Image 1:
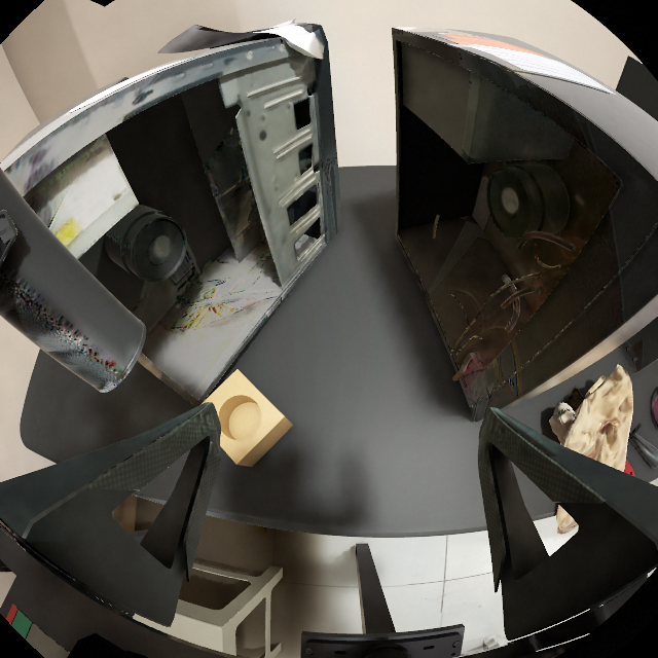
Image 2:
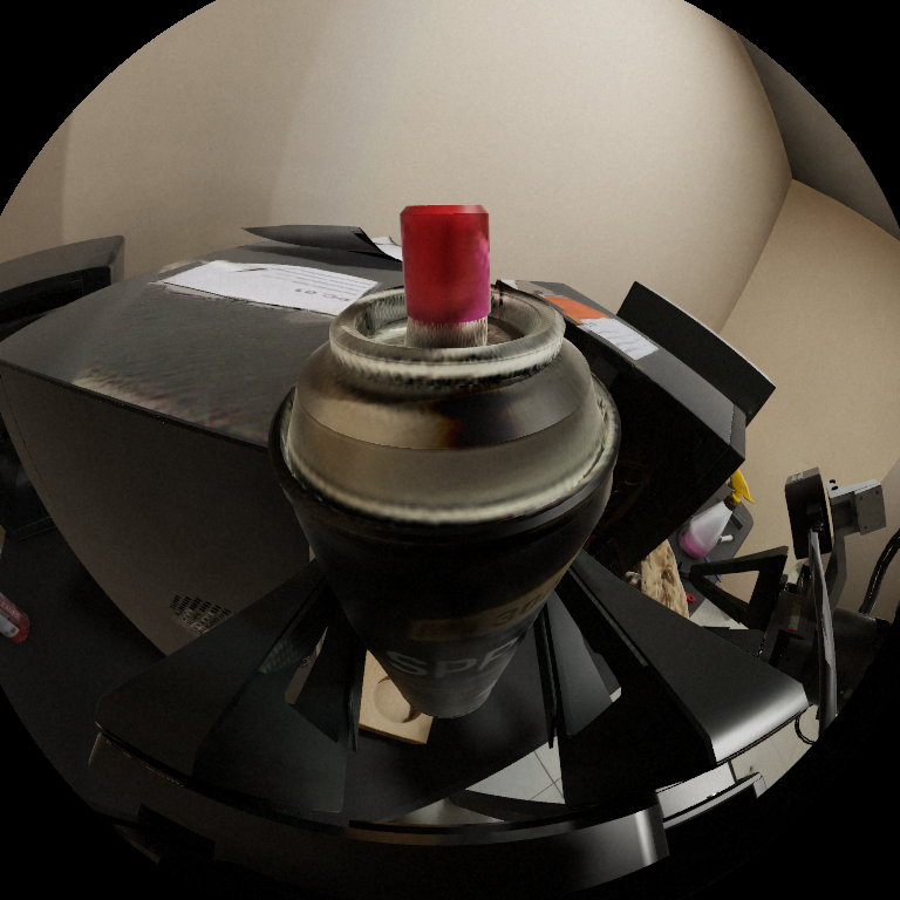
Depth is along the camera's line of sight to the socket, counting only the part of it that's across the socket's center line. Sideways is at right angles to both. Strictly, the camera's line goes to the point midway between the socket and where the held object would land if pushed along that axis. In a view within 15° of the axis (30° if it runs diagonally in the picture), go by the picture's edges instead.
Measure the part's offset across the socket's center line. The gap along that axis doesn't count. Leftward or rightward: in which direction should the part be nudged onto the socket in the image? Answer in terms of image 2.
Rightward
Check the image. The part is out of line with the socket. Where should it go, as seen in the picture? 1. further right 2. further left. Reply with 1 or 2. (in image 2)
1
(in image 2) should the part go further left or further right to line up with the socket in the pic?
further right
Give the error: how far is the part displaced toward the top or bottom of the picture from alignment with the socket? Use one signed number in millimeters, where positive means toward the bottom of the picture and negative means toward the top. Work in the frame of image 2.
+12.3 mm
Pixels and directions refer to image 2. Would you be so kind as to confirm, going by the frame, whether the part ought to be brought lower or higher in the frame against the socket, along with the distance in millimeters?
Higher, 12.3 mm
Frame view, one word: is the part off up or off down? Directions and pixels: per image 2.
down
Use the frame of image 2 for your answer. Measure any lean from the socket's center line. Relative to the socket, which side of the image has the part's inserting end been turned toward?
Right
